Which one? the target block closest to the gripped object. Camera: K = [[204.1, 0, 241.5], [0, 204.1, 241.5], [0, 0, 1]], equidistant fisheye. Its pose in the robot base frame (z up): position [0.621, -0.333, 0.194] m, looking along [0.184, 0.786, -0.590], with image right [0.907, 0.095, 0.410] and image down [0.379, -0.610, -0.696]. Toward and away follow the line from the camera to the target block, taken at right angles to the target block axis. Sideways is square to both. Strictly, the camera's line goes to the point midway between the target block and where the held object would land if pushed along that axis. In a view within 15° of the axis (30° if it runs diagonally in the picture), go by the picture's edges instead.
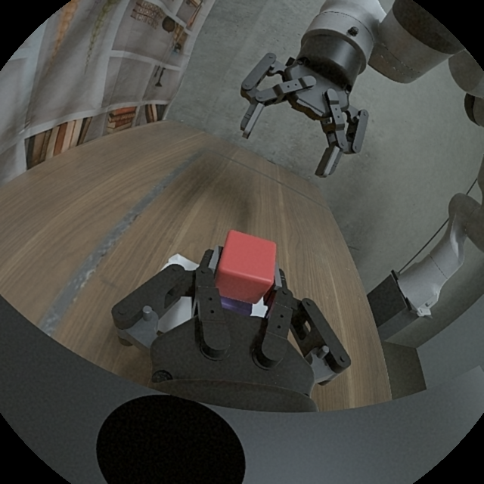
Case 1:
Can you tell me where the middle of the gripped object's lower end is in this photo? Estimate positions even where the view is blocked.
[238, 280]
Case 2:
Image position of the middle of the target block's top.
[235, 290]
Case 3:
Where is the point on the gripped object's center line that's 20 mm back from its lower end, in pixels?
[243, 269]
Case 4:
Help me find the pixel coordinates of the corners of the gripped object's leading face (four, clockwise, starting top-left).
[221, 257], [261, 268], [256, 305], [211, 293]
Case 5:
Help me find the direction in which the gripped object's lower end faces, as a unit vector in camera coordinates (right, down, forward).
[-0.24, 0.62, 0.74]
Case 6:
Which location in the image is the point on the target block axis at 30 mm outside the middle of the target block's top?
[248, 271]
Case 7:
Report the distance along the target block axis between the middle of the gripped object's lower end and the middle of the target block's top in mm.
14.5 mm
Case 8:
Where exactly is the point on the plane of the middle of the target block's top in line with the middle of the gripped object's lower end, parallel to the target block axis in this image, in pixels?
[232, 288]
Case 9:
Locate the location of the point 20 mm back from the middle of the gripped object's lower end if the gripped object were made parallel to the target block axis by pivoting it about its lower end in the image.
[247, 266]
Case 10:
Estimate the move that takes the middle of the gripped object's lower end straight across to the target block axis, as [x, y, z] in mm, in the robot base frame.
[3.1, -0.2, 0.0]
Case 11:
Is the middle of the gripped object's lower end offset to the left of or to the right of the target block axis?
Left
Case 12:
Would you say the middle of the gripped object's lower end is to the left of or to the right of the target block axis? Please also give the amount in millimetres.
3.0 mm left
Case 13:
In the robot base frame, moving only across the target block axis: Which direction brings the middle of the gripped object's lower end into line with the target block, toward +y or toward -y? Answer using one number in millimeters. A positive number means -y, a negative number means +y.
0.2
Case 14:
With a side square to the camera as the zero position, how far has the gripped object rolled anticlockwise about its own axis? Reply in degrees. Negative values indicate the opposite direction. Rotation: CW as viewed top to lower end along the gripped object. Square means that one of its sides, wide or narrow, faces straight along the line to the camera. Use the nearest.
12
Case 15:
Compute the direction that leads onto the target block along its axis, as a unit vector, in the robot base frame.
[0.00, 0.00, -1.00]
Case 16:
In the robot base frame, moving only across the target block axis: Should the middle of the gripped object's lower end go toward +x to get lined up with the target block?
Yes
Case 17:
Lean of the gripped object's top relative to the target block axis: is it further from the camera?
No
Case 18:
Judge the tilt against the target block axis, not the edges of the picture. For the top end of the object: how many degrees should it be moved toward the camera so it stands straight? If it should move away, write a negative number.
-13°
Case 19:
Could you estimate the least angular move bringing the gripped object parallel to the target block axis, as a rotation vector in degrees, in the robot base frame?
[-10, 9, 0]
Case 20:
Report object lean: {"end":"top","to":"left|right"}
{"end":"top","to":"left"}
